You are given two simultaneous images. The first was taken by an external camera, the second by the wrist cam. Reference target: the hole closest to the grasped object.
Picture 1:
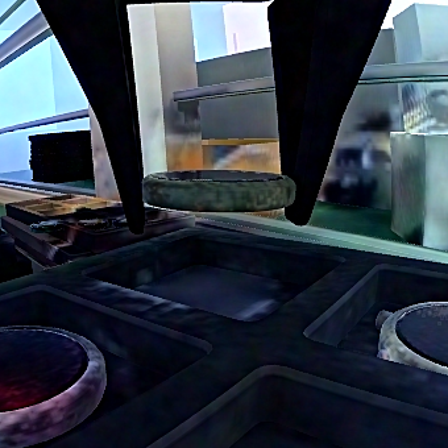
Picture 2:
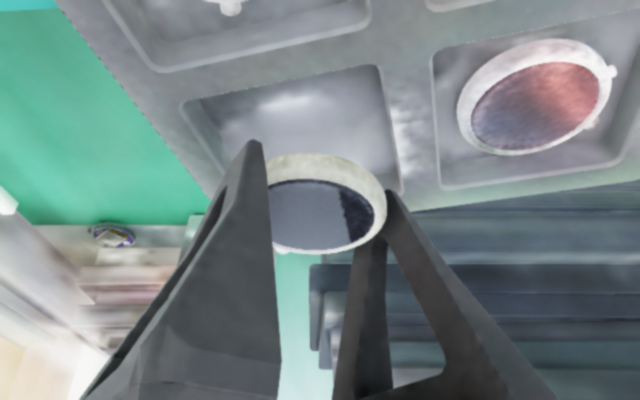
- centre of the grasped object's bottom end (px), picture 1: (217, 203)
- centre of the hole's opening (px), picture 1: (216, 265)
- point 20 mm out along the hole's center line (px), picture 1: (215, 202)
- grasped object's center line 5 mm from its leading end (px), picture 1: (217, 186)
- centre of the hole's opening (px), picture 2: (304, 155)
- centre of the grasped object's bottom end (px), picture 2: (311, 197)
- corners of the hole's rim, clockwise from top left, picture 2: (174, 103), (379, 61), (404, 196), (253, 218)
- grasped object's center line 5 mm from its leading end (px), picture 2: (310, 210)
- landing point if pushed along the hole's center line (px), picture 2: (311, 147)
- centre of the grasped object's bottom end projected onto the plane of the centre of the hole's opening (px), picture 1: (219, 270)

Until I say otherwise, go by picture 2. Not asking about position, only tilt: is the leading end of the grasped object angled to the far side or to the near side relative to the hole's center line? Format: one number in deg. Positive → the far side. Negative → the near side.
0.9

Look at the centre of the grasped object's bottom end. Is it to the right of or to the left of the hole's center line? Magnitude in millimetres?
2.6 mm right

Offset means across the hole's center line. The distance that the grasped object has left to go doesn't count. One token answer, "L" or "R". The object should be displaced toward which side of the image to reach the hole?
L

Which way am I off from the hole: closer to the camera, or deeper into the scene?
Closer to the camera.

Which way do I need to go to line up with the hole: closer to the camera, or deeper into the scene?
Deeper into the scene.

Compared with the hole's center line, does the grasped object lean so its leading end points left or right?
right

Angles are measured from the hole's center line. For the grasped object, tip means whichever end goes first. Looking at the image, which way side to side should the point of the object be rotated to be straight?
Left
